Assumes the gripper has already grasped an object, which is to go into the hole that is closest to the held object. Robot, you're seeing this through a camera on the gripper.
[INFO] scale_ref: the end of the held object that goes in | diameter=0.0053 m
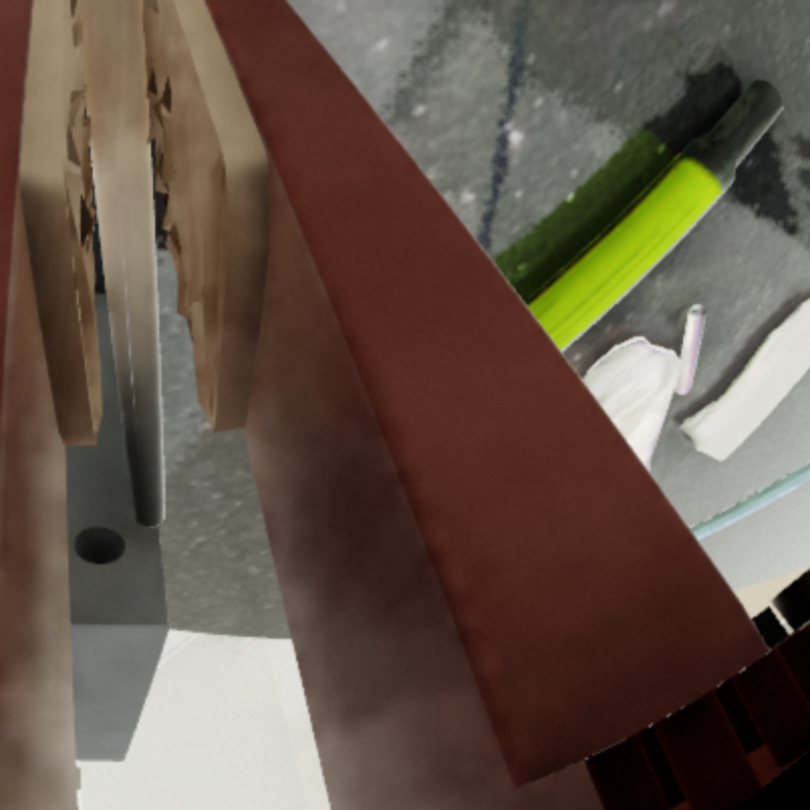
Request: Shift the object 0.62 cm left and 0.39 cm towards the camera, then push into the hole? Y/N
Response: No. Swing the object's tail end 9 deg right, pivoting on its leading end. Then make that move, and guide it straight in.
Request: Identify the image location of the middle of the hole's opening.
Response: (99, 545)
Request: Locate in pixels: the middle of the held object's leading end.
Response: (150, 521)
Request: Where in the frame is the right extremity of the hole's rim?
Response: (125, 549)
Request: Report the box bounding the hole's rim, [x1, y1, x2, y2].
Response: [73, 526, 125, 564]
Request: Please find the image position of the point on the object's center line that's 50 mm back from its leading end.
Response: (127, 230)
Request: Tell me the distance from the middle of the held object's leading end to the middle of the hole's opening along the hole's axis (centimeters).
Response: 0.23 cm
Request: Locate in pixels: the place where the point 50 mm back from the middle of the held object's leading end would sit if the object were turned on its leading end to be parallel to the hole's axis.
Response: (204, 227)
